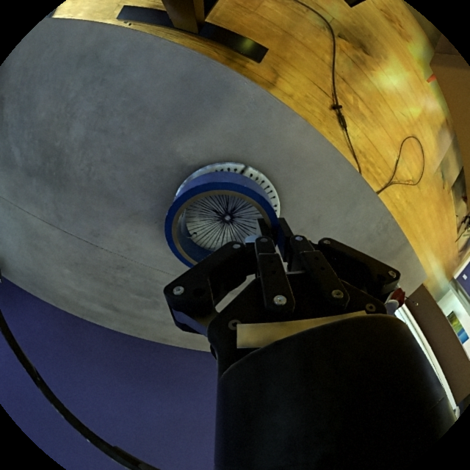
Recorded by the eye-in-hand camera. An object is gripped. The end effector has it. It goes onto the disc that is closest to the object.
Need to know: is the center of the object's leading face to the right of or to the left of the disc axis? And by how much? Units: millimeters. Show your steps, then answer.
Leading end at [222, 221], disc at [227, 217]
Gap along the axis ≈ 6.6 mm
Pushed straight on, it lands at [222, 217]
Its miss has a component of 5.0 px to the left
Scale that way ≈ 1.06 px/mm
Offset = 5.0 / 1.06 = 4.7 mm
Answer: left, 4.7 mm
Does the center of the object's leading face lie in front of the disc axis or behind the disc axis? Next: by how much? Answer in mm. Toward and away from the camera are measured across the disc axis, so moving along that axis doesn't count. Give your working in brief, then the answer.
Leading end at [222, 221], disc at [227, 217]
Gap along the axis ≈ 6.6 mm
Pushed straight on, it lands at [222, 217]
Its miss has a component of 0.9 px toward the viewer
Scale that way ≈ 0.9 px/mm
Offset = 0.9 / 0.9 = 1.0 mm
Answer: in front, 1.0 mm
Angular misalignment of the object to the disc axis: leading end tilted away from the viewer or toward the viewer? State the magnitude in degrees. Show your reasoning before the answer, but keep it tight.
Leading end at [222, 221]
20 mm back along its center line: [221, 234]
If it were straight, that would be at [224, 234]
The difference has a component of 0.5 px toward the viewer
At about 0.97 px/mm, that's 0.5 / 0.97 = 0.5 mm
Its tail end leans asin(0.5 / 20) = 1° that way, so its leading end points away from the viewer
Answer: away, 1°
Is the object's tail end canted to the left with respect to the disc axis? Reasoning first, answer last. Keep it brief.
Leading end at [222, 221]
20 mm back along its center line: [221, 234]
If it were straight, that would be at [224, 234]
The difference has a component of 2.5 px to the left
At about 1.2 px/mm, that's 2.5 / 1.2 = 2.1 mm
Its tail end leans asin(2.1 / 20) = 6° that way, so its leading end points to the right
Answer: yes
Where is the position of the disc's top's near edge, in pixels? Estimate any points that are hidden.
[219, 164]
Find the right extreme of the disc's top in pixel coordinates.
[280, 210]
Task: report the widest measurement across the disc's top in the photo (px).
108 px
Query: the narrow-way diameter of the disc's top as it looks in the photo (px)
93 px
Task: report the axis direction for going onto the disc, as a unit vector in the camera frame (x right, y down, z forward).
[-0.12, -0.59, 0.80]
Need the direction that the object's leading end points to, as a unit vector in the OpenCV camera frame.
[-0.02, -0.58, 0.81]
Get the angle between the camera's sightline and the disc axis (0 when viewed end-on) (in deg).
32°
